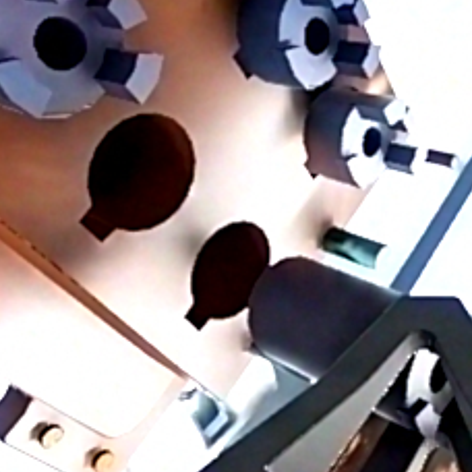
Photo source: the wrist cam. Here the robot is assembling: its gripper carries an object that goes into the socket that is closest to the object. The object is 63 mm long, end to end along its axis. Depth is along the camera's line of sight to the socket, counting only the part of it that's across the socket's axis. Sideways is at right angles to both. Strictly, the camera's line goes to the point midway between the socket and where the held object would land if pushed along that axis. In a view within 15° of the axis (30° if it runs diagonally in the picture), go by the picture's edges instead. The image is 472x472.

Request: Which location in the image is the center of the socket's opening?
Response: (229, 277)
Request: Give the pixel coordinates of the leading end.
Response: (284, 302)
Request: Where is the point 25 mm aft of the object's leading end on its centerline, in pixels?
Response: (353, 333)
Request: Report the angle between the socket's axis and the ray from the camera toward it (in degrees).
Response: 45
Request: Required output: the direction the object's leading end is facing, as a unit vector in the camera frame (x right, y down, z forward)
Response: [-0.79, -0.20, 0.58]
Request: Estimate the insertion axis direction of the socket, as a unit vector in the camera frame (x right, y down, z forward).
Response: [-0.79, -0.20, 0.58]
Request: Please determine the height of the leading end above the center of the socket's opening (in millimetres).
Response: 16.2
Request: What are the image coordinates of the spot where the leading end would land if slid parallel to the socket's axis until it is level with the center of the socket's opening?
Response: (244, 285)
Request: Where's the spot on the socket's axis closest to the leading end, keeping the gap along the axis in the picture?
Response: (268, 294)
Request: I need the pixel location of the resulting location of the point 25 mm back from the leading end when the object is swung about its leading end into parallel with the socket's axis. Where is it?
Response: (352, 333)
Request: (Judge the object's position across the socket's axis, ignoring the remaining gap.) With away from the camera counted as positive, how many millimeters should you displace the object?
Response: -7.1 mm
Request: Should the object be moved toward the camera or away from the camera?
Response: toward the camera
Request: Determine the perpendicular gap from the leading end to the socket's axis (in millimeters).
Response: 7.1
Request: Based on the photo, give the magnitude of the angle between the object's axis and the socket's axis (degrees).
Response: 0
